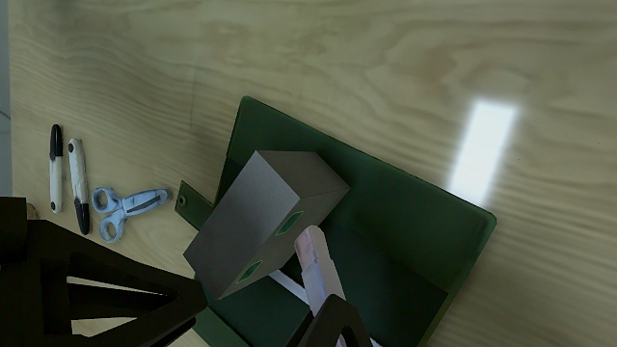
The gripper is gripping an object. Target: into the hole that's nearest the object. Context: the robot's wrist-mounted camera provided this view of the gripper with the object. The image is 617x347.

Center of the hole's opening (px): (289, 223)
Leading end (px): (307, 232)
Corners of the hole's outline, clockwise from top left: (292, 214), (303, 211), (287, 231), (275, 235)
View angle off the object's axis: 58°
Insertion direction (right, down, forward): [-0.66, -0.68, 0.32]
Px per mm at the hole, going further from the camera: 0.5
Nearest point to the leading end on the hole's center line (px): (301, 237)
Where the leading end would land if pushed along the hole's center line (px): (294, 219)
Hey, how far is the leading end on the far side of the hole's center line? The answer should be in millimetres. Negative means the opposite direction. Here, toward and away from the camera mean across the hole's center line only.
0.7
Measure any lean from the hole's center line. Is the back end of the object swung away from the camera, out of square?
No
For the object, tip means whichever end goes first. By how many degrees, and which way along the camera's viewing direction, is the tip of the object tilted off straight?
23° away from the camera
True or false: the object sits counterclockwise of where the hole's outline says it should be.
True.
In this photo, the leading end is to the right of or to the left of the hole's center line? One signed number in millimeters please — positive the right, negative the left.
3.4
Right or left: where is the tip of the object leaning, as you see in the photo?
right
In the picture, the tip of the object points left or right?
right
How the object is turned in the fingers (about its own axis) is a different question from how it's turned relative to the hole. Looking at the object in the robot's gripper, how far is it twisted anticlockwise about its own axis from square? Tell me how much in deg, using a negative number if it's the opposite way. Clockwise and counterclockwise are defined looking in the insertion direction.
4
